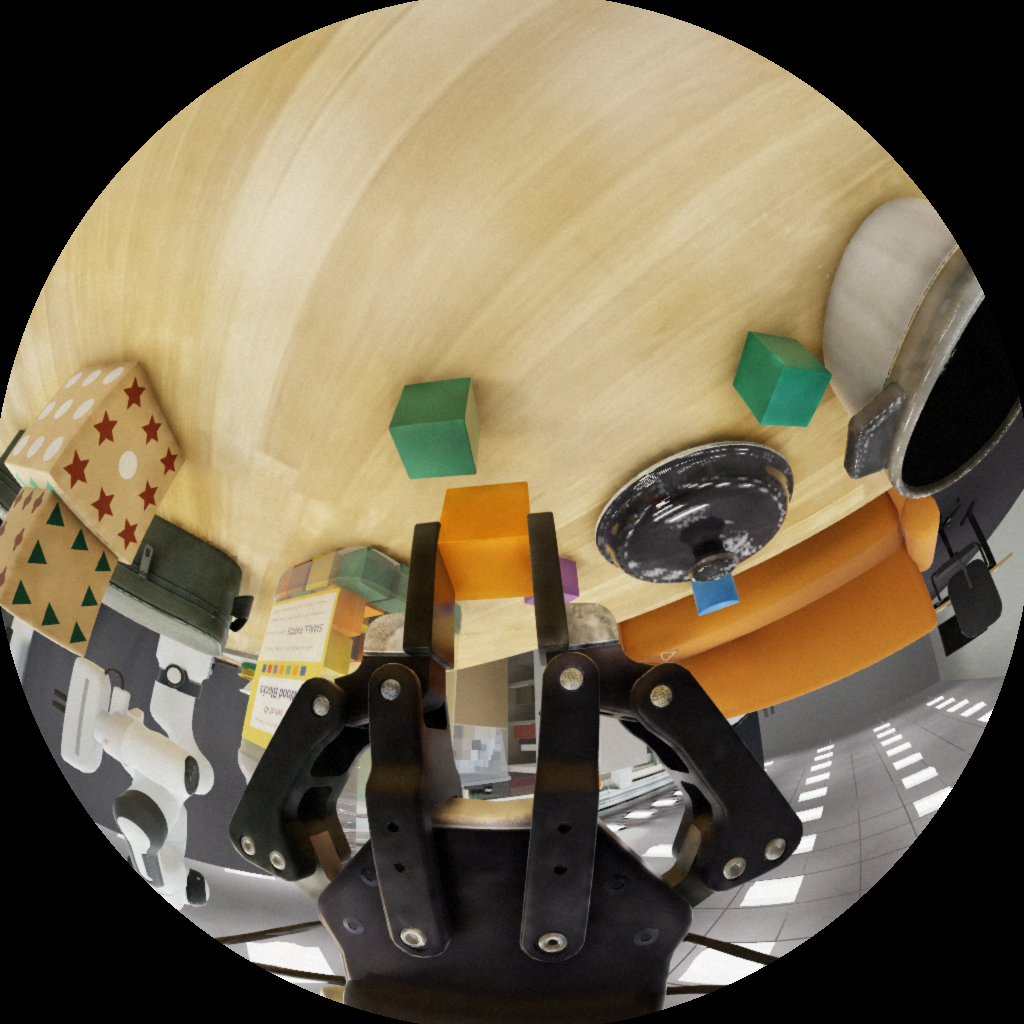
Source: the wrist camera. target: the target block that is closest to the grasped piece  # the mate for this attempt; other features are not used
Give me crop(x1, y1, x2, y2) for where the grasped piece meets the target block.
crop(340, 390, 630, 680)
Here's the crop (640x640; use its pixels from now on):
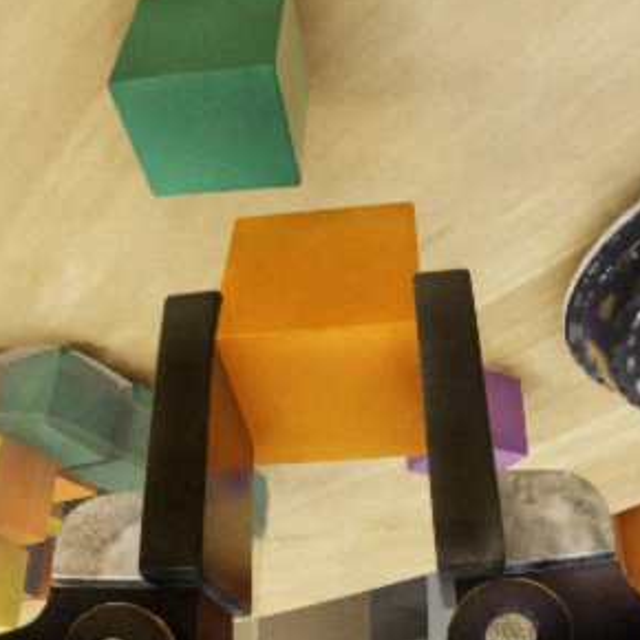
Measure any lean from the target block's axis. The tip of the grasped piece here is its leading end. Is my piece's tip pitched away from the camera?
Yes.
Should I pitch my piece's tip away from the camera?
No.
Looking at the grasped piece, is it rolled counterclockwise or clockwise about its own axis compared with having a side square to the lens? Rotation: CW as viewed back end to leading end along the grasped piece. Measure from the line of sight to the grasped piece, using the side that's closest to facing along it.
Counterclockwise
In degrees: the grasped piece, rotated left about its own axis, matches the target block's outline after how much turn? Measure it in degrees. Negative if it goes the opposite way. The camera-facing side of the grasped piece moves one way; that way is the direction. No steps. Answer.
-1
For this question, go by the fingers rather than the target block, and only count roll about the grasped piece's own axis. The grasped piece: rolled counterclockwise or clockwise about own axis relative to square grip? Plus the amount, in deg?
0 degrees
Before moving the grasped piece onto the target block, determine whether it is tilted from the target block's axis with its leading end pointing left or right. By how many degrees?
Right, 2 degrees
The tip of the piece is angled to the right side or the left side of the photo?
It is angled to the right side.
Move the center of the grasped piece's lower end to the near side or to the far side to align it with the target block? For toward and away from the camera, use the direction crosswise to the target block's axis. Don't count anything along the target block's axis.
Near side
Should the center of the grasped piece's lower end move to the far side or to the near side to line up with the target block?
Near side
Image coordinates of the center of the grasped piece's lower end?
(335, 276)
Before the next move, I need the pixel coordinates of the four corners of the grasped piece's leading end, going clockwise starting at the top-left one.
(233, 216), (414, 199), (425, 330), (268, 343)
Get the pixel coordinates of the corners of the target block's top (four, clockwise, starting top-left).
(103, 84), (274, 64), (302, 188), (152, 199)
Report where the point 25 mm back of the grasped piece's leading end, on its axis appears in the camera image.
(329, 400)
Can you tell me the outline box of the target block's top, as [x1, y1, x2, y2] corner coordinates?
[103, 64, 302, 199]
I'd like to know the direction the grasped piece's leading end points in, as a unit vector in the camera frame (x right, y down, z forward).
[-0.01, -0.64, 0.77]
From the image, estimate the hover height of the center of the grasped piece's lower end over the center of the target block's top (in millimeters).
15.0 mm
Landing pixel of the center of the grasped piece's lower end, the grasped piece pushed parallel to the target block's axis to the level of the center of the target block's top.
(337, 203)
